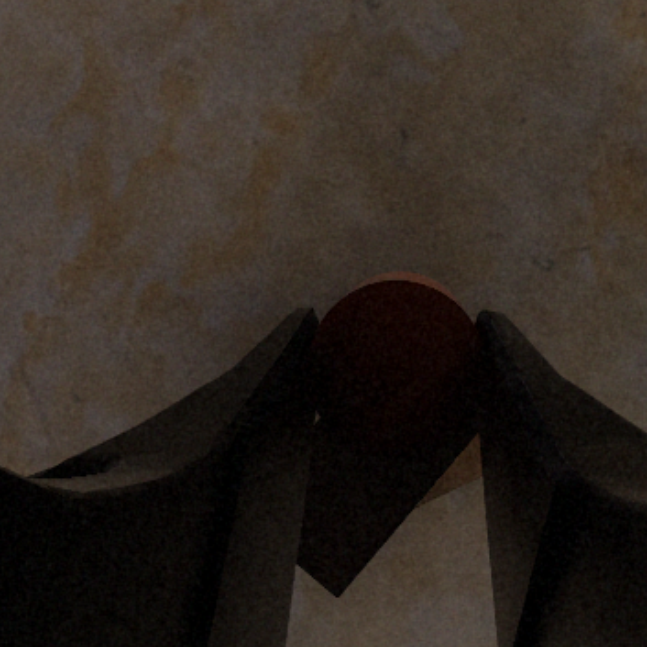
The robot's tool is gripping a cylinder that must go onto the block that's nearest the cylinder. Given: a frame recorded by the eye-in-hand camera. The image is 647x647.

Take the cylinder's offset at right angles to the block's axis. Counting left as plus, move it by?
8 mm
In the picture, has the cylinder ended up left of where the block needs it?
No
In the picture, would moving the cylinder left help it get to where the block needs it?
Yes
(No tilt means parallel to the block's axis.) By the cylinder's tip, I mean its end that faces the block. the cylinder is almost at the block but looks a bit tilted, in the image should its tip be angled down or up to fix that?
its tip should be angled up.
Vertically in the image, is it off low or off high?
High
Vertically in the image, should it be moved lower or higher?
Lower
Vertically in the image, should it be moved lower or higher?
Lower
